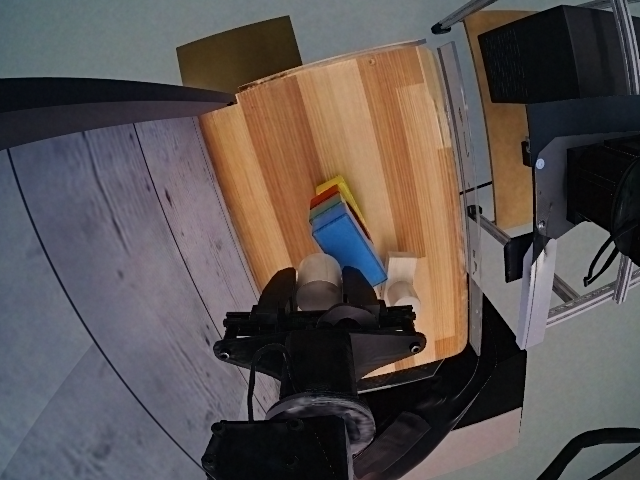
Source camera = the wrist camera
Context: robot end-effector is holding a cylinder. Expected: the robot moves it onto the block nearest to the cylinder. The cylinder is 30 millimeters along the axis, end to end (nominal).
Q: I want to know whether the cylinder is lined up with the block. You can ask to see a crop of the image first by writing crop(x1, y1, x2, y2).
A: crop(190, 130, 450, 390)
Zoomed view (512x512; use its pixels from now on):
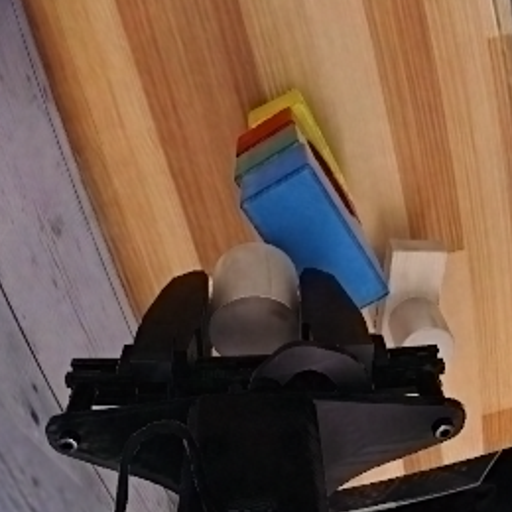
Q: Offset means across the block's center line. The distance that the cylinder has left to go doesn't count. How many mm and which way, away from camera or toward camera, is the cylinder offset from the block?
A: 2 mm away from the camera.
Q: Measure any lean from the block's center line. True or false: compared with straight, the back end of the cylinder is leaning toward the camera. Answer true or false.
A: false
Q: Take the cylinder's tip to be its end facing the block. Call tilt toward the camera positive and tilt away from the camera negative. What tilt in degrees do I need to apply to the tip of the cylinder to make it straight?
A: -6°
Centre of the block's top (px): (318, 252)
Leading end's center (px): (254, 277)
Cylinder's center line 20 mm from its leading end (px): (254, 312)
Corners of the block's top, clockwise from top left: (237, 205), (309, 163), (391, 295), (325, 330)
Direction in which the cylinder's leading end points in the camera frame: [0.00, -0.48, 0.88]
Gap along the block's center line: 10 mm
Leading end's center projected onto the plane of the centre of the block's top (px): (255, 263)
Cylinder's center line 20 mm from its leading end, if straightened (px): (254, 307)
